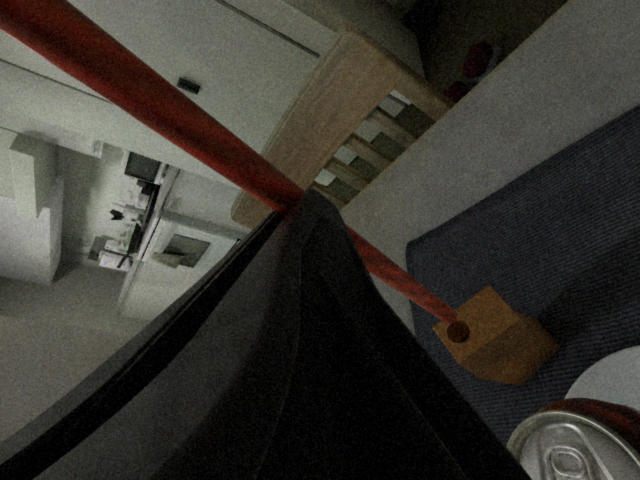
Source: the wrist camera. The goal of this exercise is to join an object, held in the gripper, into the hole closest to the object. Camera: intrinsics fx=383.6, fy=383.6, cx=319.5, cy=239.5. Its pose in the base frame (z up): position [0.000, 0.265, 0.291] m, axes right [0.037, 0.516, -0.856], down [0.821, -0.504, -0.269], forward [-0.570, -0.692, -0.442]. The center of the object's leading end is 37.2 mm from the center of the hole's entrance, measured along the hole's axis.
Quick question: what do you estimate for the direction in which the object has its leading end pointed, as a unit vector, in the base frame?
[-0.14, -0.44, -0.89]

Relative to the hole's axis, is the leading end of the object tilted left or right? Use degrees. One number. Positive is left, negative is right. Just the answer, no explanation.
1

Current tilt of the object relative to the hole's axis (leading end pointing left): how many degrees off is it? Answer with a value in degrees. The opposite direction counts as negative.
1

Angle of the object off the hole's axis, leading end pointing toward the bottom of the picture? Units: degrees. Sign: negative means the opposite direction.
-6

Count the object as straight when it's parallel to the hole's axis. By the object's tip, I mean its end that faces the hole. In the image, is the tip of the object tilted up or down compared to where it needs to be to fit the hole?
up

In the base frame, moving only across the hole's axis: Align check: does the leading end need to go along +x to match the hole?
No

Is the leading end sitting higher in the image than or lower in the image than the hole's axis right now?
Lower

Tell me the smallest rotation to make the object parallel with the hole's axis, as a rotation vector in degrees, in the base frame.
[1, -5, 3]

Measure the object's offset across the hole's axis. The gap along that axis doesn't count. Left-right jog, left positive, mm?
5 mm

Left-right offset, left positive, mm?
-5 mm

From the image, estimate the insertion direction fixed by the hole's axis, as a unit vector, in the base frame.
[-0.03, -0.43, -0.90]

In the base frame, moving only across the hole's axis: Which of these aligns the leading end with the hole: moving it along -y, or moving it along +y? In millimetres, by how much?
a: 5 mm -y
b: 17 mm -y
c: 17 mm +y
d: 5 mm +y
a

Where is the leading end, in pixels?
(449, 316)

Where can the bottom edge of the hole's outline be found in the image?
(460, 343)

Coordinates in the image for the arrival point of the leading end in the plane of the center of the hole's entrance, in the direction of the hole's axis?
(467, 333)
